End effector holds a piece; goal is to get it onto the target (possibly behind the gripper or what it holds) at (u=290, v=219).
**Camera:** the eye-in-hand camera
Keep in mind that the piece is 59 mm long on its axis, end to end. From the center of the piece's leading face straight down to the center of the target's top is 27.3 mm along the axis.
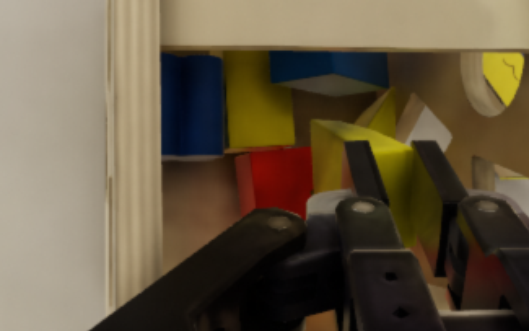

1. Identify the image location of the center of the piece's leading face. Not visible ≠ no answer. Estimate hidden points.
(328, 155)
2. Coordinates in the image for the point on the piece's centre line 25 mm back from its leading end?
(352, 170)
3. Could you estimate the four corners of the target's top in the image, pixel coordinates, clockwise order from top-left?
(249, 152), (314, 145), (331, 285), (266, 297)
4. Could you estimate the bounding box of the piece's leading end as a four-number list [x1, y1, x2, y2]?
[309, 119, 346, 193]
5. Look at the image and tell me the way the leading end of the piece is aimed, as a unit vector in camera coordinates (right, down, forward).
[-0.24, -0.20, 0.95]
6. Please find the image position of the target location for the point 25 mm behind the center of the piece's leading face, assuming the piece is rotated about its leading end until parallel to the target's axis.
(356, 150)
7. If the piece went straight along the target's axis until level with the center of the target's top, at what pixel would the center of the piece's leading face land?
(304, 159)
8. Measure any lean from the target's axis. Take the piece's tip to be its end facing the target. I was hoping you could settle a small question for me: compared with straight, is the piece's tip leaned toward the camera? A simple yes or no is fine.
No
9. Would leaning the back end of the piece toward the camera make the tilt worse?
Yes
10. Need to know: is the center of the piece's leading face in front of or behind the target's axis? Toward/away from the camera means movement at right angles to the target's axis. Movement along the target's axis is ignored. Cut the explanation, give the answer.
Behind
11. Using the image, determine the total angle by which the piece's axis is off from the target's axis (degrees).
17 degrees
